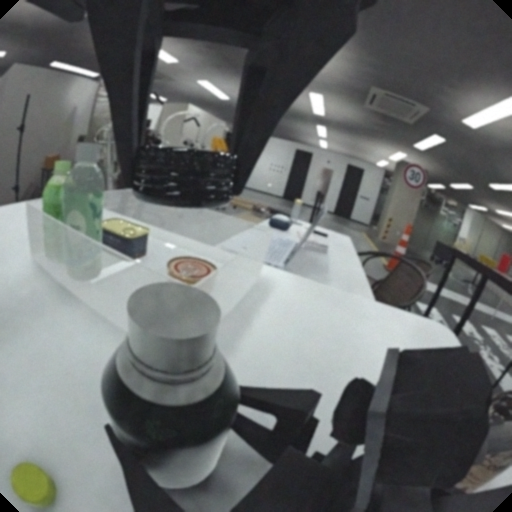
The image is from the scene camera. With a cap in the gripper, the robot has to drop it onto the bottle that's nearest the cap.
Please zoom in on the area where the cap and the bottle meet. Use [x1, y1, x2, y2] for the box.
[0, 90, 300, 390]
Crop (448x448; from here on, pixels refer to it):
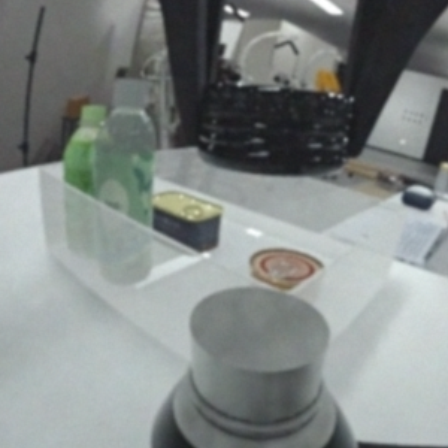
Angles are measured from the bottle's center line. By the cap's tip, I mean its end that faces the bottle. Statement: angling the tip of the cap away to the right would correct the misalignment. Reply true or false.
false
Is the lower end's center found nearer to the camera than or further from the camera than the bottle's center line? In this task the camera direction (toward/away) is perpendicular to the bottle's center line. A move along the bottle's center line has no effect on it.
further
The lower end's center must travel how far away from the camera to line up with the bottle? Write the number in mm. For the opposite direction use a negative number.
-21.3
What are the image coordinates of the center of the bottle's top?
x=260, y=322
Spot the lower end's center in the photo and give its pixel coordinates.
x=272, y=161
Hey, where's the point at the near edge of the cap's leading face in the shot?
x=268, y=178
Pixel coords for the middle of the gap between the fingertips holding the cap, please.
x=273, y=146
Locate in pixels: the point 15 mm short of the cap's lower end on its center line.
x=278, y=102
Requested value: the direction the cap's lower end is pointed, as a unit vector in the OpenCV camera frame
[-0.17, 0.91, 0.38]
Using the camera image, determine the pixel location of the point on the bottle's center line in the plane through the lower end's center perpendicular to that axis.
x=278, y=180
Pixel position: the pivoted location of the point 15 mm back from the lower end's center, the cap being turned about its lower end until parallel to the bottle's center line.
x=283, y=102
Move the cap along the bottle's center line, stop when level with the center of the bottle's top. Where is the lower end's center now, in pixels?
x=256, y=278
